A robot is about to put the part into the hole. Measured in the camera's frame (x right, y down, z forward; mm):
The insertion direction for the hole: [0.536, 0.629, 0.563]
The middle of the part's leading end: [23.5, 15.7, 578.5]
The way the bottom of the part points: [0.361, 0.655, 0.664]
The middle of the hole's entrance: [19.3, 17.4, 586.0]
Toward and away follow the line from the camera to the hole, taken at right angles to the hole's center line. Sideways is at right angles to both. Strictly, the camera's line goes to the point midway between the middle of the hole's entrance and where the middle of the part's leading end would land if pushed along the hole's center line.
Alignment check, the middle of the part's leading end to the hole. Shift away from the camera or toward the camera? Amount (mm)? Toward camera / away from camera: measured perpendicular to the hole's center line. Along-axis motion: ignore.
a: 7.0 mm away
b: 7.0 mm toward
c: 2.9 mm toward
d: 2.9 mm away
a
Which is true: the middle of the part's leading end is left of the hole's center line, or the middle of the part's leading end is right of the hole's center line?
Right
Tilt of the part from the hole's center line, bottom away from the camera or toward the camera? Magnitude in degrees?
Away, 8°
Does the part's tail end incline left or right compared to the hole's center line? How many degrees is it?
Right, 9°
